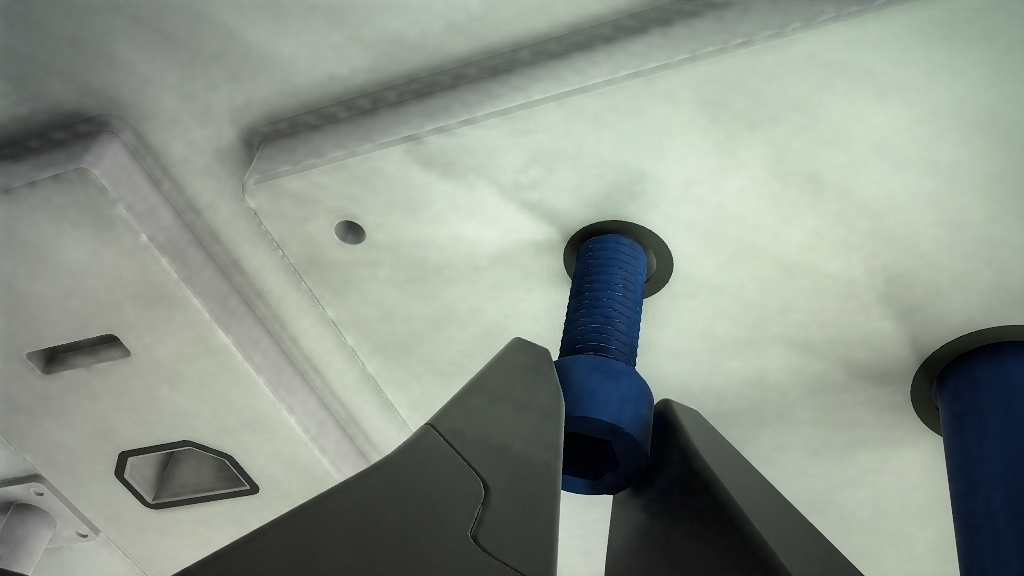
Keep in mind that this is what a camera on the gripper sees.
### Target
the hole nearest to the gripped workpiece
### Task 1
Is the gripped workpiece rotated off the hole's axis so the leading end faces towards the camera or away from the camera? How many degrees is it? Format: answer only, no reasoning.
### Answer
Towards, 1 degree

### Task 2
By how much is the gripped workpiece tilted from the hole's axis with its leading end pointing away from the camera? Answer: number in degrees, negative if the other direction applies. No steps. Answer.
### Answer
-1

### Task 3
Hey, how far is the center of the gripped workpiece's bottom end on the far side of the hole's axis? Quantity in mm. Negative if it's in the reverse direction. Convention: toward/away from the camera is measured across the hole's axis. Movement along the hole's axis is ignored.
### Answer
-2

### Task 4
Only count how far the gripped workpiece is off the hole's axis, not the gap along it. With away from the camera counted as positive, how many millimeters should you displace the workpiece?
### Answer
2 mm

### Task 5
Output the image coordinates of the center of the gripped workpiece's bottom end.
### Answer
(611, 260)

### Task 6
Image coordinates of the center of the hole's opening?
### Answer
(617, 262)

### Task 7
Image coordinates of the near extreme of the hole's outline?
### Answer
(622, 233)

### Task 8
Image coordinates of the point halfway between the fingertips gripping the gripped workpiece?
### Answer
(590, 398)

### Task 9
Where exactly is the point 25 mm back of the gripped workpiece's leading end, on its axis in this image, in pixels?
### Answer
(586, 431)

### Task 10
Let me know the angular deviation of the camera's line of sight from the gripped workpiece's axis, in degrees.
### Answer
43 degrees

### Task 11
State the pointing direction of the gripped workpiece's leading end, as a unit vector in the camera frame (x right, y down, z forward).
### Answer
[0.16, -0.69, 0.70]

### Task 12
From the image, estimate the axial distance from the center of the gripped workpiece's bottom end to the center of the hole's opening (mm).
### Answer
1 mm

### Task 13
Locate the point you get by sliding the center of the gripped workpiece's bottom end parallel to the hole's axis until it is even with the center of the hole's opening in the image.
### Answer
(613, 251)

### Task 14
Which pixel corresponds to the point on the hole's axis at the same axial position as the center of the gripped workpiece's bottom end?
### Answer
(616, 271)

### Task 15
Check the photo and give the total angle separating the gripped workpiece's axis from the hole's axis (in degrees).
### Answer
1 degree
